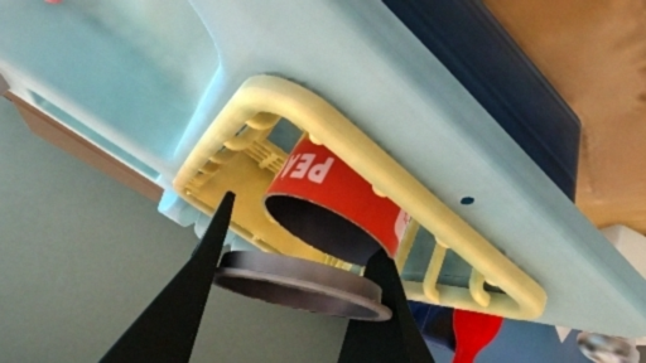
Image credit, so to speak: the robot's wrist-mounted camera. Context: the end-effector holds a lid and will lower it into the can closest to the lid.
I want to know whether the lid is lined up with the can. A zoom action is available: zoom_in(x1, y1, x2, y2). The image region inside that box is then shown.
zoom_in(230, 43, 550, 363)
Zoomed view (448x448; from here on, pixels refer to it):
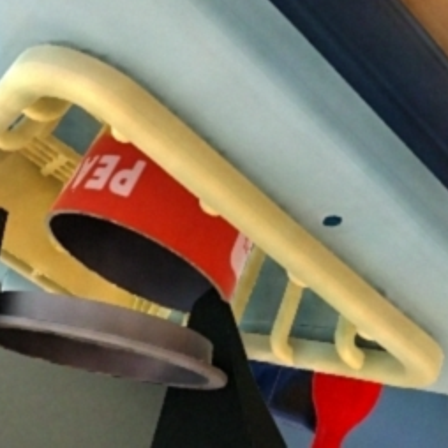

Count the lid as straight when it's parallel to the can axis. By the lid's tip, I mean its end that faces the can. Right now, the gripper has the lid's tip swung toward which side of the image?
Left

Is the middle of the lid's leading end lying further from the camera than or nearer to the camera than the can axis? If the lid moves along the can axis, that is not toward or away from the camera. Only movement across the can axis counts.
nearer

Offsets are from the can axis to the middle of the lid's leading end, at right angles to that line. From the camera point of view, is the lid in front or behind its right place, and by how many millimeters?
In front, 18.2 mm
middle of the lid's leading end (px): (100, 326)
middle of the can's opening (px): (133, 266)
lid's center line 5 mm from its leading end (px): (96, 345)
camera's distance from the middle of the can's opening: 15.8 cm
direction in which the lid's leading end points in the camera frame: [0.20, -0.88, 0.42]

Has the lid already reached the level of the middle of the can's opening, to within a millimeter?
no
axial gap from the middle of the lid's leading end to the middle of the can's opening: 23.6 mm
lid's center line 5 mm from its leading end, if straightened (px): (91, 344)
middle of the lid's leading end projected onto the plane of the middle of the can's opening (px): (140, 249)
